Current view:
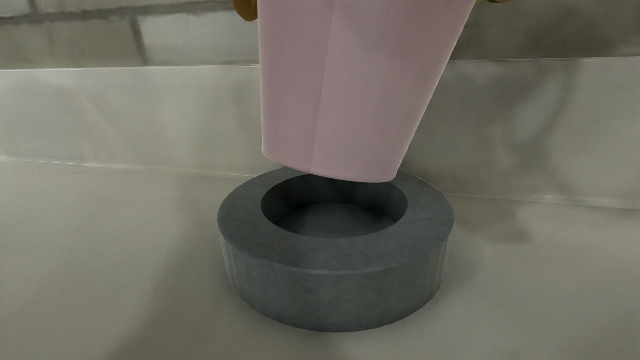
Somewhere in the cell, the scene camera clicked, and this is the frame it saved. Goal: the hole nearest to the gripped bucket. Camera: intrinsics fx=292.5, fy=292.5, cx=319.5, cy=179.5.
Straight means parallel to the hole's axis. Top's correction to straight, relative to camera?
8° toward the camera.
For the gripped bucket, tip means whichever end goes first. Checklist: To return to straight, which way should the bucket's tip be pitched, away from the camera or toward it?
The tip should be pitched 8° away from the camera.
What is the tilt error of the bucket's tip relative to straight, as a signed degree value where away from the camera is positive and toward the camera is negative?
-8°
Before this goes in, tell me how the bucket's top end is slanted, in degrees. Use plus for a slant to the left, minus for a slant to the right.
-12°
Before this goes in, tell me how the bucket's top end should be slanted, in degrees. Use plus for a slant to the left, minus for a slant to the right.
+12°
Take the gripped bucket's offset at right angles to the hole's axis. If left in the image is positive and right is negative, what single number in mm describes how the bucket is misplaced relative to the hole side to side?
+2.2 mm
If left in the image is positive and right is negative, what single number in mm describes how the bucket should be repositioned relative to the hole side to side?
-2.2 mm
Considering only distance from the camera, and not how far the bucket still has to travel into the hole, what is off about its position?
It is too far from the camera
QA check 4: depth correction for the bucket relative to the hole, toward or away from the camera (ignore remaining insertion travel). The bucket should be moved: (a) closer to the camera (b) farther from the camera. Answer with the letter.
a
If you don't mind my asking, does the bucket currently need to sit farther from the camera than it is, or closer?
closer
